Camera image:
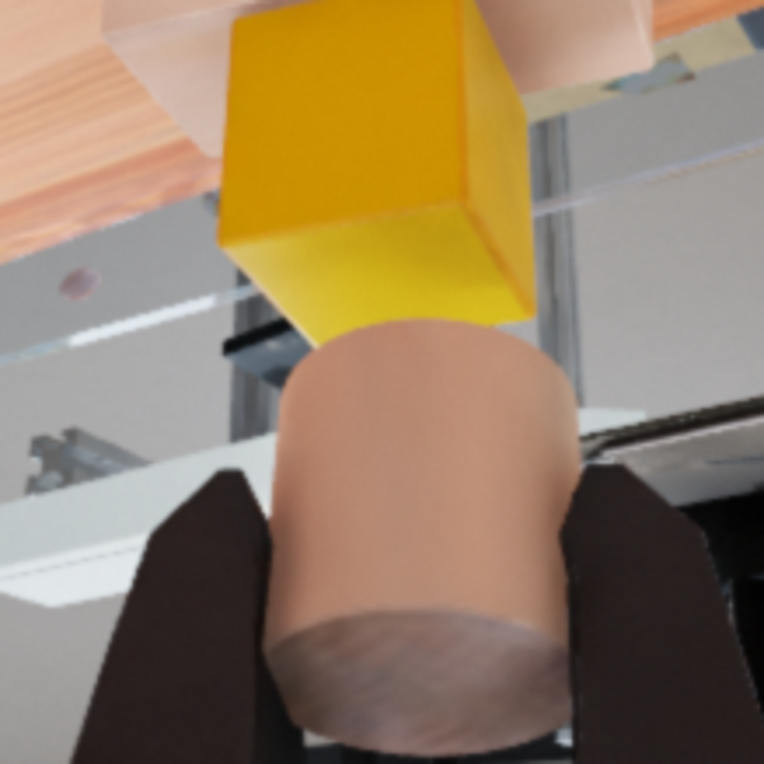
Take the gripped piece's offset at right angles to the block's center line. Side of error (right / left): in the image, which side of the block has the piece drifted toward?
Right
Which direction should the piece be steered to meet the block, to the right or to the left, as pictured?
It should be steered to the left.
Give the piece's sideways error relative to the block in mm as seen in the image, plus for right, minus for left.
+5 mm
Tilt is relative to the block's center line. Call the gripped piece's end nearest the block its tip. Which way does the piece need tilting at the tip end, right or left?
Left
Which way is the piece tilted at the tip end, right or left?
Right
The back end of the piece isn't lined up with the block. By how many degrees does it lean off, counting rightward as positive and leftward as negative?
-1.9°
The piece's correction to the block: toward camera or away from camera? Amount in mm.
Away from camera, 11 mm.
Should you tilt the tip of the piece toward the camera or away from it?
toward
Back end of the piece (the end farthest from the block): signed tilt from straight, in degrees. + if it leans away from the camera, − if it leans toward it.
-14.4°
